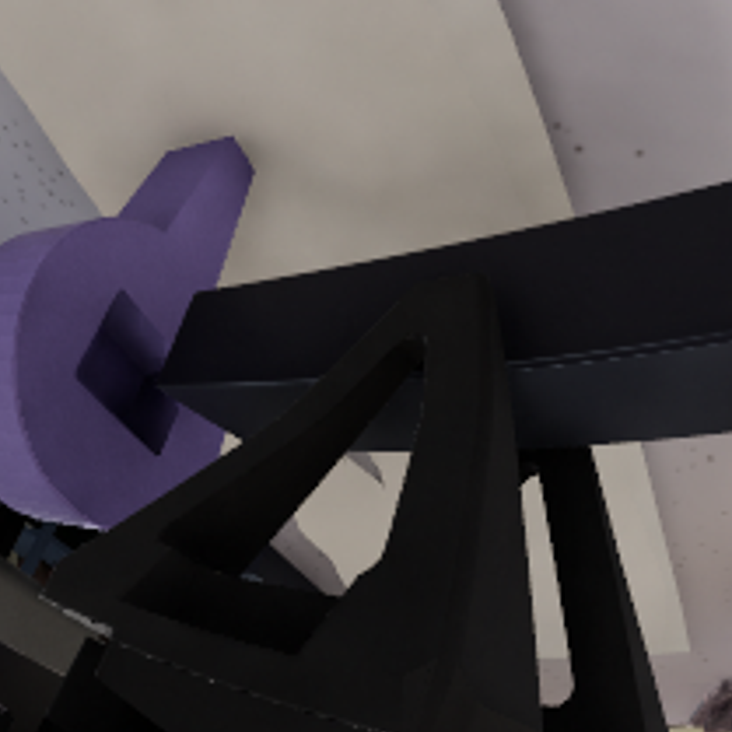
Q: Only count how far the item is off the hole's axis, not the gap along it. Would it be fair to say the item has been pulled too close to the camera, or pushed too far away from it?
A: pushed
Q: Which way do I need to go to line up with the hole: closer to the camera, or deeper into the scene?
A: Closer to the camera.
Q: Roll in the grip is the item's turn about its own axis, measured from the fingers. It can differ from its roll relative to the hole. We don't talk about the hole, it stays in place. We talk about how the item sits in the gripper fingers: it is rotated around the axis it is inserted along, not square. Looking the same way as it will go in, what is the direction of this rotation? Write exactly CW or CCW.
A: CCW
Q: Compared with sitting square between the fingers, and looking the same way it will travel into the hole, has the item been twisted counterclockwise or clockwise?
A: counterclockwise
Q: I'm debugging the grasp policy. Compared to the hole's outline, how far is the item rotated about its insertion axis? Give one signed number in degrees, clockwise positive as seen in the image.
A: -8°
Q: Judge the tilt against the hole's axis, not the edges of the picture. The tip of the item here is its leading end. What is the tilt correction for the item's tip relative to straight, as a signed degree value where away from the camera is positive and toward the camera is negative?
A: -14°
